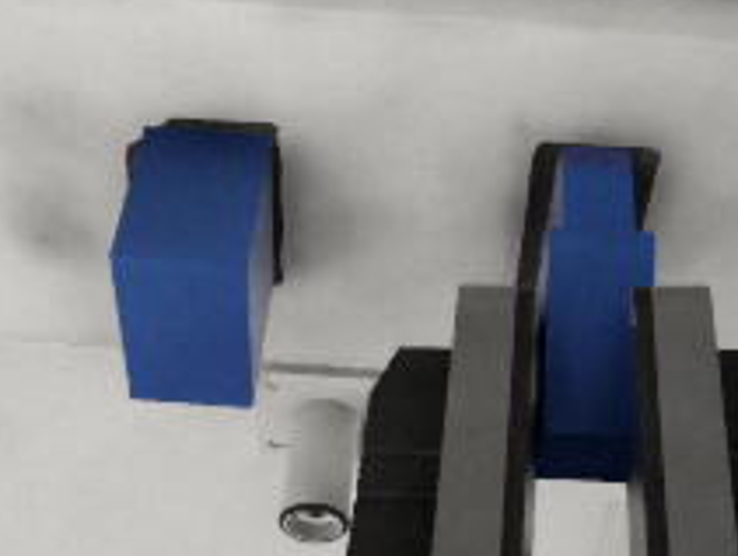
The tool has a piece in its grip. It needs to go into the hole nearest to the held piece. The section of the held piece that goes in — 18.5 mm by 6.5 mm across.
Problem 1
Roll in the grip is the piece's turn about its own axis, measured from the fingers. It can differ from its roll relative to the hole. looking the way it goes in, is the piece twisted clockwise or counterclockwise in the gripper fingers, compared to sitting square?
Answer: clockwise
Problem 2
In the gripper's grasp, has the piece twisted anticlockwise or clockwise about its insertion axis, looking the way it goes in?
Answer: Clockwise
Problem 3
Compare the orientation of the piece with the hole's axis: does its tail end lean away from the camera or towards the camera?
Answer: away
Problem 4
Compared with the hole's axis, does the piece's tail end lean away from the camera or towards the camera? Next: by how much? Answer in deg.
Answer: 10 deg away
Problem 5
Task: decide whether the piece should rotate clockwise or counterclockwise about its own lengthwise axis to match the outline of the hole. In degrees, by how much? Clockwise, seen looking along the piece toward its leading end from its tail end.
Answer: 1 deg clockwise
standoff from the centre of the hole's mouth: 1.7 mm
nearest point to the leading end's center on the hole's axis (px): (582, 243)
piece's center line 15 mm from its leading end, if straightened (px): (587, 324)
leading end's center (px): (583, 203)
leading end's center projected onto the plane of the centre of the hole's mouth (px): (583, 191)
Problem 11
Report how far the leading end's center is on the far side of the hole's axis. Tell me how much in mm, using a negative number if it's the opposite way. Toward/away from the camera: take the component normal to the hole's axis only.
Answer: -5.8
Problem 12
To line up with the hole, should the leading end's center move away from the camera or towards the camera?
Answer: away
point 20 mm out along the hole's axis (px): (586, 393)
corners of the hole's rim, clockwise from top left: (557, 159), (634, 165), (604, 296), (534, 290)
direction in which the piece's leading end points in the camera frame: [0.02, -0.83, 0.56]
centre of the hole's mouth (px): (582, 231)
